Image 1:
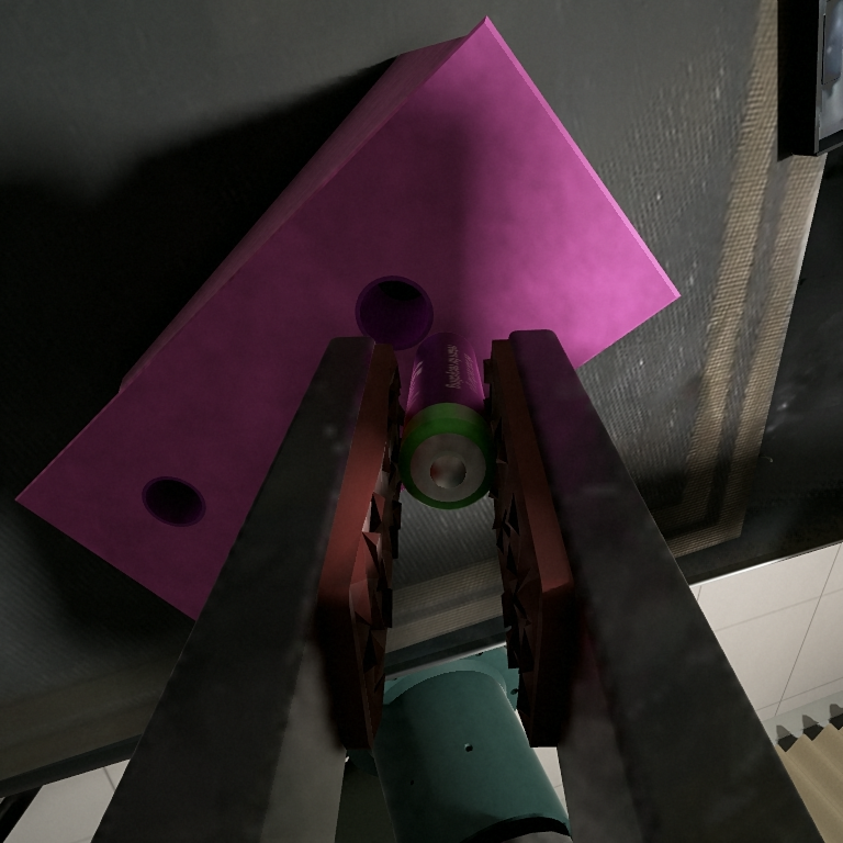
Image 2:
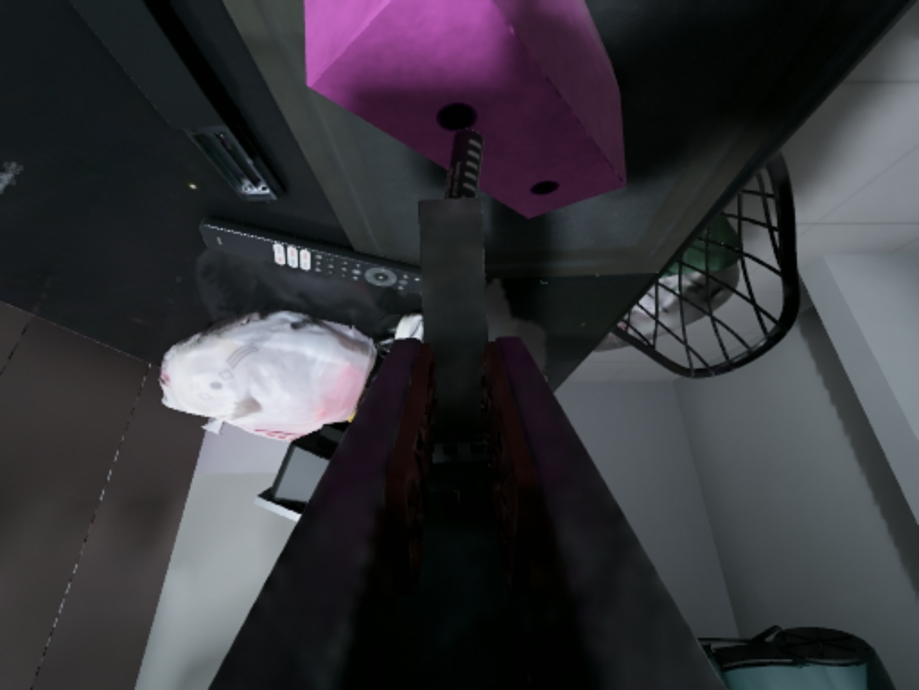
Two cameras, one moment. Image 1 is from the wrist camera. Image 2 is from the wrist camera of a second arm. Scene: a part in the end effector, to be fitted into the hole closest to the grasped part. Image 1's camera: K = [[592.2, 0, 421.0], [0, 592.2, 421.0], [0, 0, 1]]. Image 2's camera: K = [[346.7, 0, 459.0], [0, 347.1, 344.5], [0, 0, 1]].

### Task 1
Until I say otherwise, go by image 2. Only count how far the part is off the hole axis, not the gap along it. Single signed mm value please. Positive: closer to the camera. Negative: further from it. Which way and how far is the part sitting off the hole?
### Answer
9
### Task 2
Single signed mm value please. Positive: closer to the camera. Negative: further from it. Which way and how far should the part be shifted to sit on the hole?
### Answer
-9
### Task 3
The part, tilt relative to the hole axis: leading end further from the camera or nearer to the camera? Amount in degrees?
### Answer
further, 1.3 degrees
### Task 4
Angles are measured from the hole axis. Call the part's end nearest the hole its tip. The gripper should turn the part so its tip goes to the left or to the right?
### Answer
So the tip goes to the left.
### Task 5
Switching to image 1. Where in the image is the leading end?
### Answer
[445, 360]
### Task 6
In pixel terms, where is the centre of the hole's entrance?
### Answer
[394, 314]
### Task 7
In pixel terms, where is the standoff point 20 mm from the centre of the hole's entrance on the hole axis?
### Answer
[384, 358]
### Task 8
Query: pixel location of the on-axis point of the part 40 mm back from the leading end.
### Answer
[447, 455]
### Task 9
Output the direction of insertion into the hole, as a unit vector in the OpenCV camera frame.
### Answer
[0.04, -0.51, 0.86]
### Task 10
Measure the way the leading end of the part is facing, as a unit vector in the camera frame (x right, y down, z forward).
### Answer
[0.03, -0.35, 0.94]
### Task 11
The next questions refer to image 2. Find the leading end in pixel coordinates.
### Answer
[468, 138]
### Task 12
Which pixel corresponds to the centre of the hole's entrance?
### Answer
[456, 117]
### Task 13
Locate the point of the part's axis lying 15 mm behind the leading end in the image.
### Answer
[462, 183]
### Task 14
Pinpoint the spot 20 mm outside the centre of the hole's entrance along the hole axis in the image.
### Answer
[459, 172]
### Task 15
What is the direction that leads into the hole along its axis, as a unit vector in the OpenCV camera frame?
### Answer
[-0.05, -1.00, 0.05]
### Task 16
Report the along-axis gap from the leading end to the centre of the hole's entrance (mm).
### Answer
14 mm
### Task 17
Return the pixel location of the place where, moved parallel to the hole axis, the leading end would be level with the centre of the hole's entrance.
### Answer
[466, 96]
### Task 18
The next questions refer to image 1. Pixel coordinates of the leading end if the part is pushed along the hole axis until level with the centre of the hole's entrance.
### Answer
[445, 329]
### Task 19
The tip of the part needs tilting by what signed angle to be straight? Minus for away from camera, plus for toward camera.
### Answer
+10.3°
